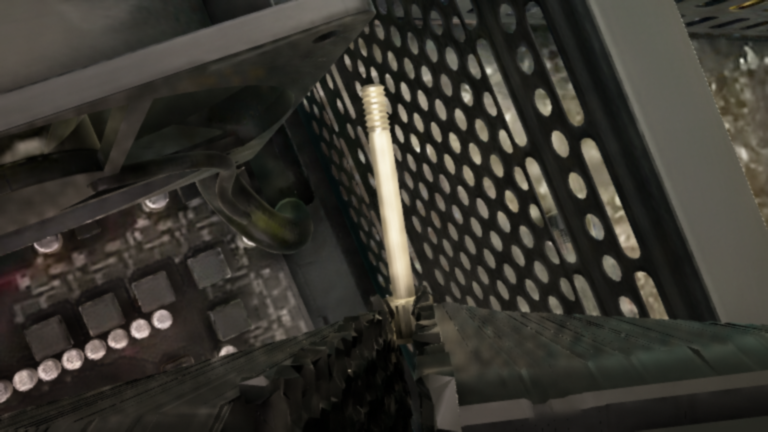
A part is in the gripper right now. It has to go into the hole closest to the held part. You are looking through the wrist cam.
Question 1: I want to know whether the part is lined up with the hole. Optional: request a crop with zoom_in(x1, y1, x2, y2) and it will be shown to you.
zoom_in(200, 0, 560, 360)
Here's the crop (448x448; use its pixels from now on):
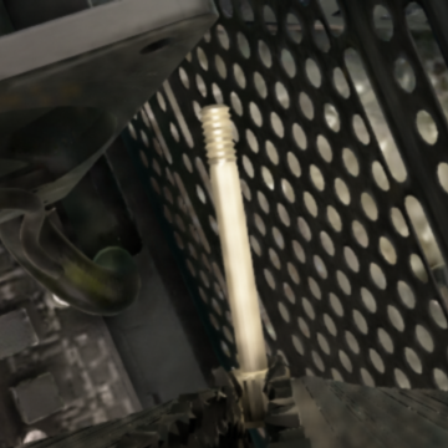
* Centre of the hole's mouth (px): (156, 45)
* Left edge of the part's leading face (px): (198, 108)
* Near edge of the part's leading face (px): (213, 104)
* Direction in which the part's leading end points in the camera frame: [-0.15, -0.99, -0.03]
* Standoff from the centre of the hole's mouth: 8.4 mm
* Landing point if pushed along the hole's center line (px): (183, 36)
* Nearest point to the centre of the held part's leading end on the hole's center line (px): (186, 115)
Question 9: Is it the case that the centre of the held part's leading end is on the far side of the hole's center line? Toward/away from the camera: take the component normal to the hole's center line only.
Yes
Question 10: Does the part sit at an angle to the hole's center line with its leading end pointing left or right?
Right
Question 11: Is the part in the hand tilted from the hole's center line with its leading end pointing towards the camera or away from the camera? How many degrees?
Away, 1 degree
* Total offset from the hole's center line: 3.5 mm
